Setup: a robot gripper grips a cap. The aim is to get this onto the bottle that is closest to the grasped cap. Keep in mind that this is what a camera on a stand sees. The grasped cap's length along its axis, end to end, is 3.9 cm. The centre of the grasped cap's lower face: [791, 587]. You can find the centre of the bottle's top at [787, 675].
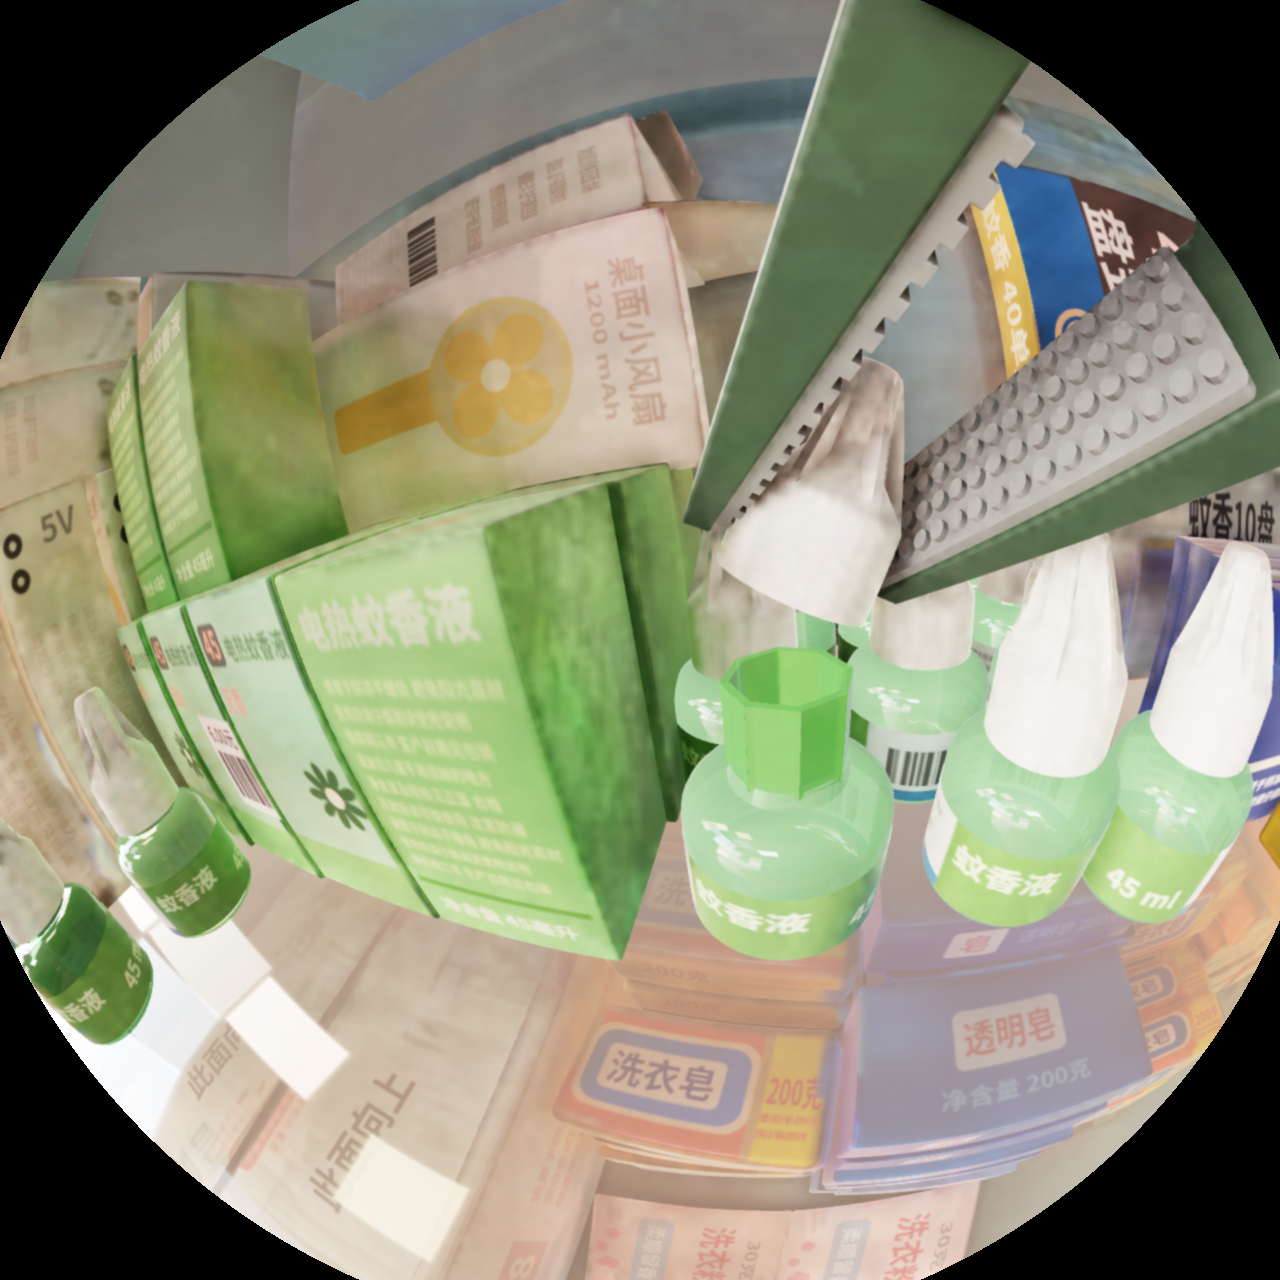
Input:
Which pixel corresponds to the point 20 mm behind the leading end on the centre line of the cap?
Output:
[836, 475]

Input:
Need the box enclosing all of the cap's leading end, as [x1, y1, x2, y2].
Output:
[715, 554, 864, 627]

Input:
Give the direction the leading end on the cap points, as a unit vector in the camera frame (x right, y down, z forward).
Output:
[-0.30, 0.86, 0.41]

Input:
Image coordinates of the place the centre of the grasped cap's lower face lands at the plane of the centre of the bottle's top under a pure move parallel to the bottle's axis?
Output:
[793, 648]

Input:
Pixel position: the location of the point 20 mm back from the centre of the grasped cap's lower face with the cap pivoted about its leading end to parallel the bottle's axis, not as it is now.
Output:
[781, 465]

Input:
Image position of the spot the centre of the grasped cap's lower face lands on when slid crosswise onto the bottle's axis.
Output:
[785, 608]

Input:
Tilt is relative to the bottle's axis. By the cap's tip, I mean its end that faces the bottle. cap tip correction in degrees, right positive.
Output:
26

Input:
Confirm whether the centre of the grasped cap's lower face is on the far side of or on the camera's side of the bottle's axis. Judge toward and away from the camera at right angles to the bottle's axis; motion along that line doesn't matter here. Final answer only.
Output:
far side

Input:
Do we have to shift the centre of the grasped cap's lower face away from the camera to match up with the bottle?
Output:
no
